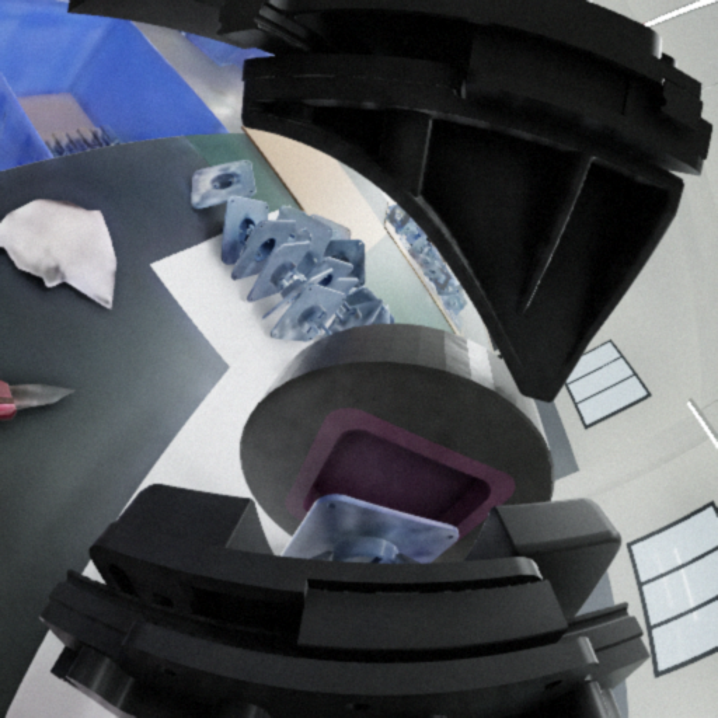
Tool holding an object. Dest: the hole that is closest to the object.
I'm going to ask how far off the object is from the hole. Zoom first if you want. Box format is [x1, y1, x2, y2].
[190, 340, 540, 690]
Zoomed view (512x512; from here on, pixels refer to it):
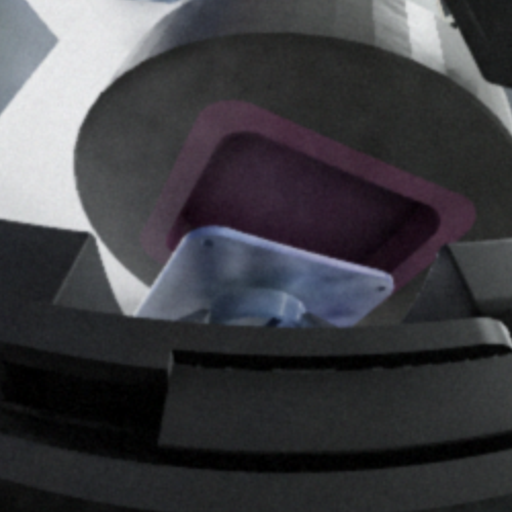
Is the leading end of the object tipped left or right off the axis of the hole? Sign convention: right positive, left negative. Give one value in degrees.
-10
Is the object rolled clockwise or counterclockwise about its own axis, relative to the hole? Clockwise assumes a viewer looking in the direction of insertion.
Clockwise
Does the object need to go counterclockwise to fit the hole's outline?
Yes
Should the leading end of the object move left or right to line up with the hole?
Right
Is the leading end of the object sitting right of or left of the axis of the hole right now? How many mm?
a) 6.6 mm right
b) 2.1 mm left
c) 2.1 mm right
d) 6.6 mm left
d
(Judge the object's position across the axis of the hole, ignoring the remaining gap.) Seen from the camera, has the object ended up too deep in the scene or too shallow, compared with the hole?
Too deep
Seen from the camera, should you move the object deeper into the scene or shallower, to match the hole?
Shallower
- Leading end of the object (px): (256, 305)
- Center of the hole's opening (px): (293, 240)
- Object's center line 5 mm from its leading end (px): (256, 318)
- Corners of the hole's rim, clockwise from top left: (230, 120), (454, 215), (335, 317), (159, 250)
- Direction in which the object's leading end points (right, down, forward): [0.03, -0.48, 0.88]
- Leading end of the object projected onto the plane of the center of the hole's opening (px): (265, 270)
